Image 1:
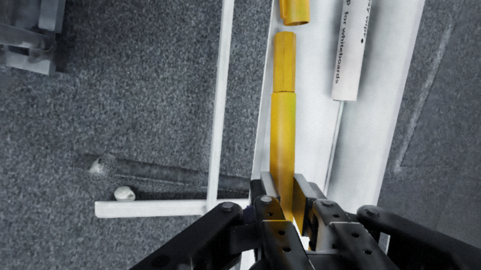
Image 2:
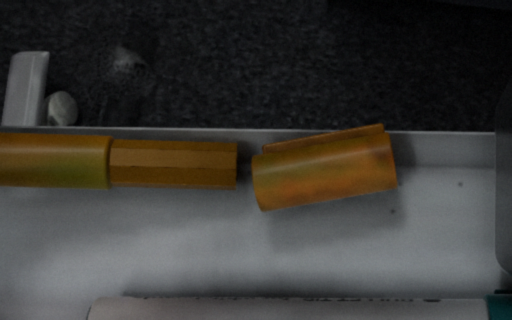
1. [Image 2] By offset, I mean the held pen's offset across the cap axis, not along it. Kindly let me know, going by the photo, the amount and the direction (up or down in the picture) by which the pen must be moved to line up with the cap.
Down, 5.9 mm
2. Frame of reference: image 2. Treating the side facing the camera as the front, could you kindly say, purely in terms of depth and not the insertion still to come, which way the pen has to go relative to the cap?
Toward the front
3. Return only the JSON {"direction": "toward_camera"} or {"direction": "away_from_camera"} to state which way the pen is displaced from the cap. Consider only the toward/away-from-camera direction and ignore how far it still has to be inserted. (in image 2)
{"direction": "away_from_camera"}
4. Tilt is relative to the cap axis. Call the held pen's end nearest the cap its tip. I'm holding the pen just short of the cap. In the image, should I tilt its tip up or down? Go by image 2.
Up
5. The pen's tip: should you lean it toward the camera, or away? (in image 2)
toward
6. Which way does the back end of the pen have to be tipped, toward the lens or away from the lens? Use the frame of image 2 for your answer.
Away from the lens
